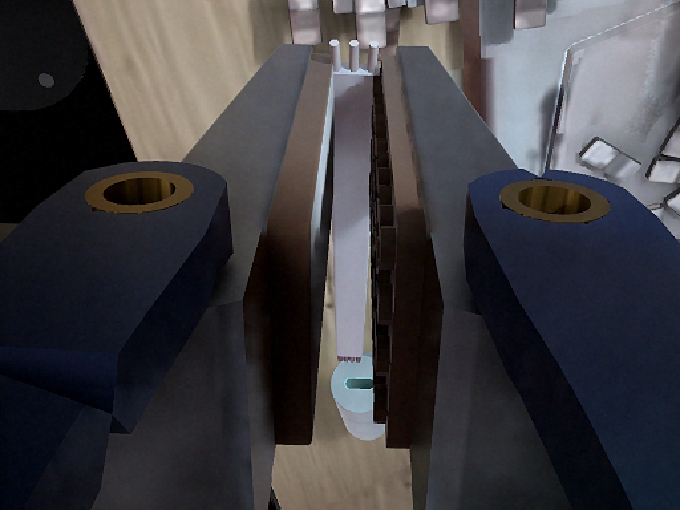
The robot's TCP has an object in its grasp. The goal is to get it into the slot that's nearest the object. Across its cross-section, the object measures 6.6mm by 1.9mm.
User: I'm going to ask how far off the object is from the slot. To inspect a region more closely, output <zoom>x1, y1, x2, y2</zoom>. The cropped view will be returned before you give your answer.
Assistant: <zoom>270, 270, 410, 410</zoom>
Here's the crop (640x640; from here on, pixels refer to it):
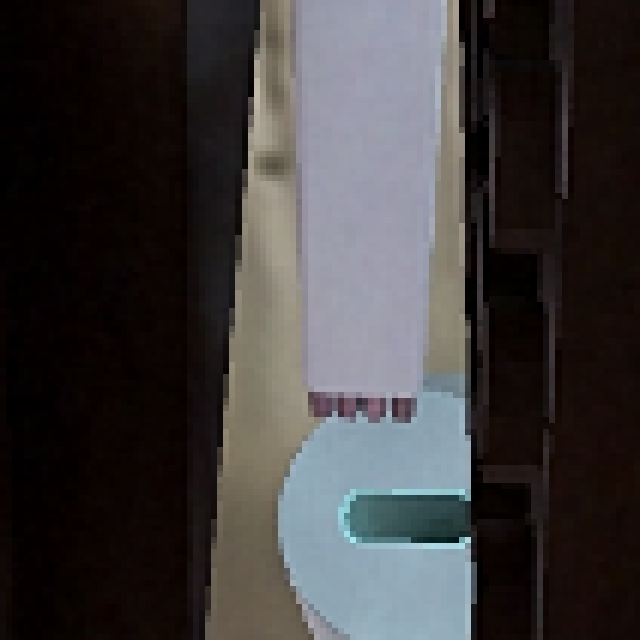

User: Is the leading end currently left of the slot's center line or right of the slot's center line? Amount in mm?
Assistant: left, 1.8 mm

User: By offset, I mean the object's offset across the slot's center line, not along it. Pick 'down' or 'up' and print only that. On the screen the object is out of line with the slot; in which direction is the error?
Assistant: up

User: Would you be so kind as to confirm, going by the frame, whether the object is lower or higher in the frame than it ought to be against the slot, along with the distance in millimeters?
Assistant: Higher, 2.3 mm

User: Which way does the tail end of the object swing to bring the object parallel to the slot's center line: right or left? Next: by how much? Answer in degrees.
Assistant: left, 3.8°

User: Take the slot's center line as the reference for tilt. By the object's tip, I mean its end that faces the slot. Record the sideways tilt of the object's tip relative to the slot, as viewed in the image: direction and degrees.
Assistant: Left, 3.8°

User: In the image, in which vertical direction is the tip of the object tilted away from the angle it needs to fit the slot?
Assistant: Down

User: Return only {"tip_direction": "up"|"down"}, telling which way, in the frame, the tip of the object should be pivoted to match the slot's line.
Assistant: {"tip_direction": "up"}

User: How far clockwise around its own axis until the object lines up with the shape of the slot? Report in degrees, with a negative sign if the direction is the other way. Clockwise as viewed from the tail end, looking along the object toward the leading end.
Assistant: -0.4

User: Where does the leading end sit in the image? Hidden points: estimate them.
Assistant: (362, 410)

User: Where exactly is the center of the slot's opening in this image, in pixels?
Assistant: (409, 517)

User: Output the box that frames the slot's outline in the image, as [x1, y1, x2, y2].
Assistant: [345, 492, 474, 543]

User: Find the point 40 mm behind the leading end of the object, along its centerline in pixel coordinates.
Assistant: (366, 104)

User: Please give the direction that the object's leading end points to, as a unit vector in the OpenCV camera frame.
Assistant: [0.01, 0.47, 0.88]

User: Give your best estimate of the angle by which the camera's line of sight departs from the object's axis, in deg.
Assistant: 19.9°

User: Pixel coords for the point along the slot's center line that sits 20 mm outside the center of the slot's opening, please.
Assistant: (392, 441)

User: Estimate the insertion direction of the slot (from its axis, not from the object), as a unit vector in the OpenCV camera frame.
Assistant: [0.07, 0.37, 0.93]

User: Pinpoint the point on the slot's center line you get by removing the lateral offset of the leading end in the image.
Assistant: (394, 449)

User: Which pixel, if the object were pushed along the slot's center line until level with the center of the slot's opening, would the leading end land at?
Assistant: (380, 480)

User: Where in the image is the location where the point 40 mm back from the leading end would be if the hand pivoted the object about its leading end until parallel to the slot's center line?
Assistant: (306, 196)
